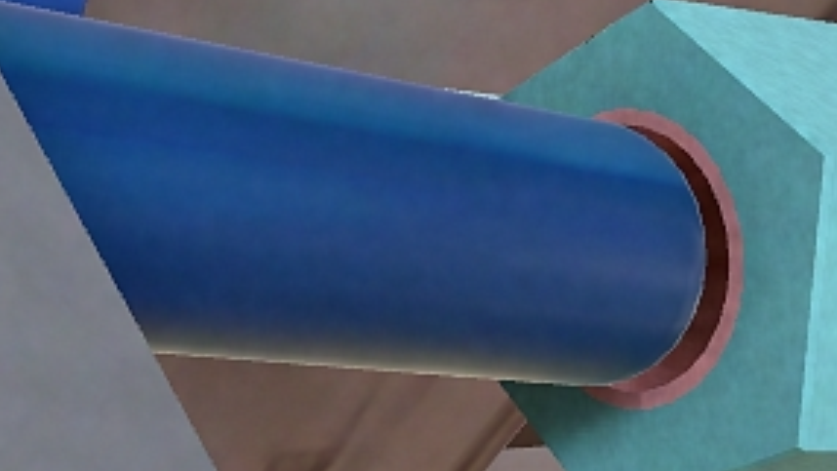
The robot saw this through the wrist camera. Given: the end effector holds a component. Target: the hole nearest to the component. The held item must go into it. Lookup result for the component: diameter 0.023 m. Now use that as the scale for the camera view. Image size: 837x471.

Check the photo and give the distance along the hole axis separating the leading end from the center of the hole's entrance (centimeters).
0.5
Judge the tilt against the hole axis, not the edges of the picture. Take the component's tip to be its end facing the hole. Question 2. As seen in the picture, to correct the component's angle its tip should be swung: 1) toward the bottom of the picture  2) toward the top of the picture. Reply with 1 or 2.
2
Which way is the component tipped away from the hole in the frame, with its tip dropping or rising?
dropping
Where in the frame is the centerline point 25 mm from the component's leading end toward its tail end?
(396, 224)
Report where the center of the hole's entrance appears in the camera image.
(624, 256)
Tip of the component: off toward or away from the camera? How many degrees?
Away, 8°
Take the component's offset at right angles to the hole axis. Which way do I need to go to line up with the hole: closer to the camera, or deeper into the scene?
Deeper into the scene.
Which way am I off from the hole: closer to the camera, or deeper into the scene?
Closer to the camera.
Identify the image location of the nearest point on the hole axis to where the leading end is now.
(581, 253)
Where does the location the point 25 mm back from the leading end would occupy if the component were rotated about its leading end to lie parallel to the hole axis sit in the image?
(365, 236)
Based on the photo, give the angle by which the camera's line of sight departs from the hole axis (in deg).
45
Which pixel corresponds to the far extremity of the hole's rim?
(532, 249)
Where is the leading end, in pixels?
(595, 252)
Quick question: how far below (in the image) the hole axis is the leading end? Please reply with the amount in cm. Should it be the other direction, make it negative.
0.0
